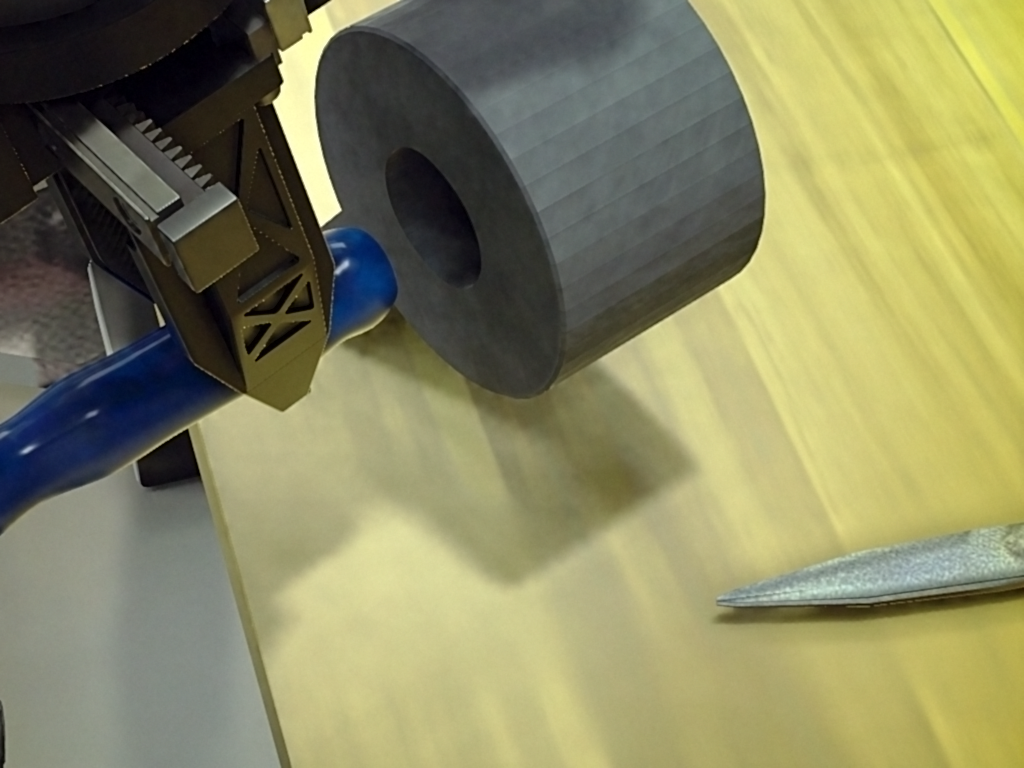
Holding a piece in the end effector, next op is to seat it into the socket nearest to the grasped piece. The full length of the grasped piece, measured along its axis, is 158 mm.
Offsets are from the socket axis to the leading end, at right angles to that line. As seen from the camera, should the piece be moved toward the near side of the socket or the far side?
near

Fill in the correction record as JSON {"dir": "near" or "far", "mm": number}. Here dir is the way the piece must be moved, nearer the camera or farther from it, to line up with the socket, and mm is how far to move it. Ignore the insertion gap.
{"dir": "near", "mm": 3}

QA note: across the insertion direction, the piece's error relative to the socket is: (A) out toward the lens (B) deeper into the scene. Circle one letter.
B

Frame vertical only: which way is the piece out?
Toward the bottom

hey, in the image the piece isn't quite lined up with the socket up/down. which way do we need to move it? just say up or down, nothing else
up

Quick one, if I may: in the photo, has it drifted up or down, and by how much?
Down, 2 mm
